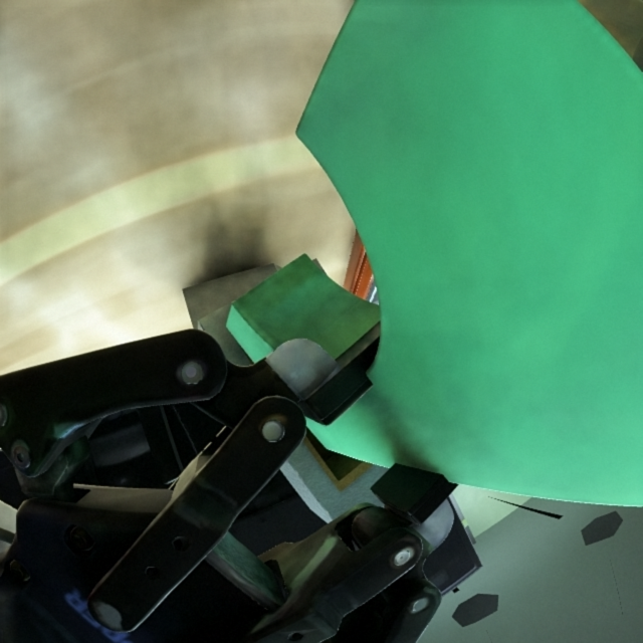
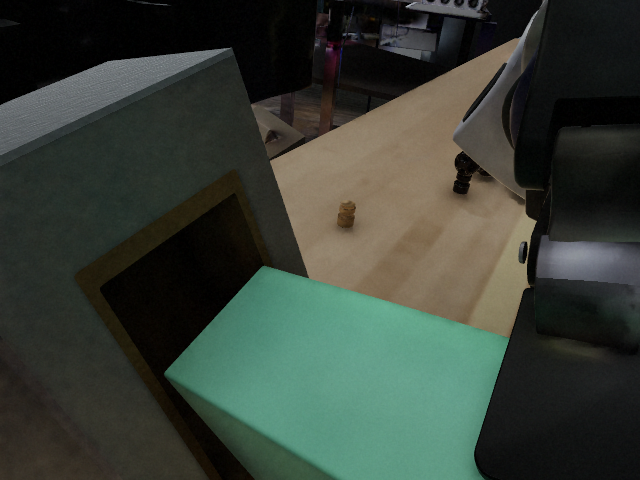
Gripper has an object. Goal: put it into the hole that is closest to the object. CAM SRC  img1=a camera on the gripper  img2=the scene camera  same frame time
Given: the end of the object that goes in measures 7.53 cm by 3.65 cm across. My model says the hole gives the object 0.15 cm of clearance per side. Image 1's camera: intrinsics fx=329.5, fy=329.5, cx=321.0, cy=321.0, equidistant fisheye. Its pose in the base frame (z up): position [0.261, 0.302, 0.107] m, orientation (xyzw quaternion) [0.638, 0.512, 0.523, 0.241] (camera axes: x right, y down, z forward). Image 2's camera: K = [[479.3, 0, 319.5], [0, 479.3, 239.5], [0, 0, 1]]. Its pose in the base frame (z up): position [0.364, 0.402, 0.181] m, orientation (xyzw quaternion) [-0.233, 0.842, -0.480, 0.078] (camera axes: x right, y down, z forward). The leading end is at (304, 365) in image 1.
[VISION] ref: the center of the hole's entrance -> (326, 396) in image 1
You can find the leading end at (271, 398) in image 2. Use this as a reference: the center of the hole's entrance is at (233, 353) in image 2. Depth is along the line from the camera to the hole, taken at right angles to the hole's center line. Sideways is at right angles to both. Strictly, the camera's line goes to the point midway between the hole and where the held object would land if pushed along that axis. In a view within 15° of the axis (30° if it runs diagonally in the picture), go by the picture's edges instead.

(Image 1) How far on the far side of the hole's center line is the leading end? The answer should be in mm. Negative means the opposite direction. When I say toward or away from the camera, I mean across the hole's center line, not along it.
-9.2
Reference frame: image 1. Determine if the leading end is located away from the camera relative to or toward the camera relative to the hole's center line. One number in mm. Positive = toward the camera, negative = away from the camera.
+9.2
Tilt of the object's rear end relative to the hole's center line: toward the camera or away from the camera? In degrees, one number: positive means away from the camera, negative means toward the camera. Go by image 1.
-1
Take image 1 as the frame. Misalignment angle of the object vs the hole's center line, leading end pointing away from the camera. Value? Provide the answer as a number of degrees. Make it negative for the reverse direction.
+1
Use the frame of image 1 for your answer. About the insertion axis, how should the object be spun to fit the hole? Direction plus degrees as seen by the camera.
CW 6°
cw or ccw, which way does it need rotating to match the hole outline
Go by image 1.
cw
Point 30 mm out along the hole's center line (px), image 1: (353, 394)
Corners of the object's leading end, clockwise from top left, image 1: (224, 325), (283, 283), (376, 400), (326, 449)
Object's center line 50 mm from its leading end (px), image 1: (348, 348)
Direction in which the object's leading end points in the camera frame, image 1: [-0.34, 0.24, 0.91]
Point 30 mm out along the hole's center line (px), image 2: (318, 396)
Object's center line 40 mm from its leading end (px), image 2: (392, 462)
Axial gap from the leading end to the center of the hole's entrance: 4.3 mm
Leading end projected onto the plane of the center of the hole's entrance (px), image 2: (261, 392)
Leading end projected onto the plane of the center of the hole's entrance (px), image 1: (301, 366)
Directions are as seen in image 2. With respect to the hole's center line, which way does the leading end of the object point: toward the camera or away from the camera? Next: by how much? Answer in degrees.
Toward, 1 deg
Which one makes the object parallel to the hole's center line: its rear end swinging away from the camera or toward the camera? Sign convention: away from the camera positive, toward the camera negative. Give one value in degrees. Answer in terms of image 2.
-1
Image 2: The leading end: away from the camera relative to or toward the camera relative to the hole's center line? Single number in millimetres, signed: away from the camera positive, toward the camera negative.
+18.4
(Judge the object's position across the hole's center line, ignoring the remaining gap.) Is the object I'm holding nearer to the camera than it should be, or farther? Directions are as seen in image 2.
It's farther than it should be.
